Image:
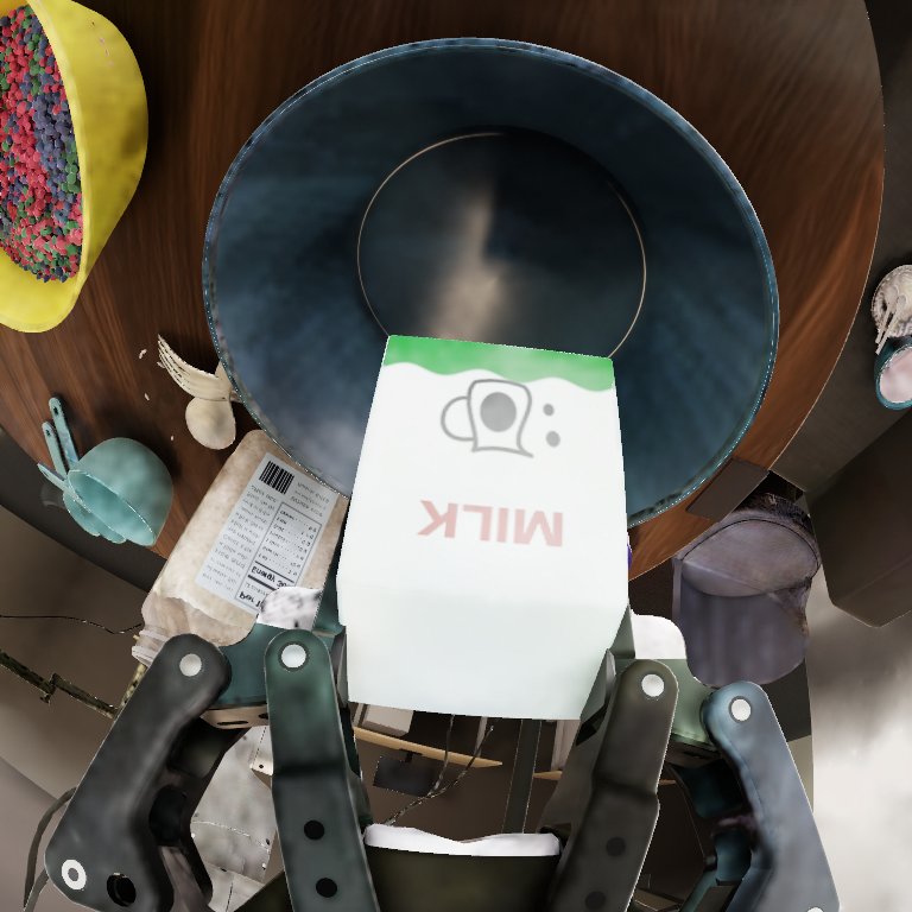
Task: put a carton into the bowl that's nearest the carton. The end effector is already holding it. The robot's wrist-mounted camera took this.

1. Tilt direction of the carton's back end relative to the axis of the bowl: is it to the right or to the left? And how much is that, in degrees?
Right, 8.3°
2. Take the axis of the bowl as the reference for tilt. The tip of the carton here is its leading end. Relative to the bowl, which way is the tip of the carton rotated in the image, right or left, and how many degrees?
Left, 8.3 degrees
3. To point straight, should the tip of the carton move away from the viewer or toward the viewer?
away
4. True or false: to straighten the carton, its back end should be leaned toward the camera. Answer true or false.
true
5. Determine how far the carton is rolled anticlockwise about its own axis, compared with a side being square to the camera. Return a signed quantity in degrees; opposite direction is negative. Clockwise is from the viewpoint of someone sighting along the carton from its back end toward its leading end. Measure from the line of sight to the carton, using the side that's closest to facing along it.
-2.8
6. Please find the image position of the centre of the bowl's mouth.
(467, 371)
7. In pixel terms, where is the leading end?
(492, 404)
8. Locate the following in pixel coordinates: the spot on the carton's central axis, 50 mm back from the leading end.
(476, 597)
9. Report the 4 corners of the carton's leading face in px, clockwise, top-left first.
(388, 332), (613, 356), (564, 457), (404, 441)
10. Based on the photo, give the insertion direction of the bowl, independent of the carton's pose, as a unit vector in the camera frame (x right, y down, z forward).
[0.20, -0.71, 0.67]
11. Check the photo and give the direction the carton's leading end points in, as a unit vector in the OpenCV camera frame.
[0.10, -0.89, 0.44]
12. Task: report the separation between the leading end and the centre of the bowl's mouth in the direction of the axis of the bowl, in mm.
12.2 mm
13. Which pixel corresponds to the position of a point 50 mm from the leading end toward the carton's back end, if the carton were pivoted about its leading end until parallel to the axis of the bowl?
(452, 571)
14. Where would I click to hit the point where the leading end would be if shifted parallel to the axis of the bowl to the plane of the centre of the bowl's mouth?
(498, 377)
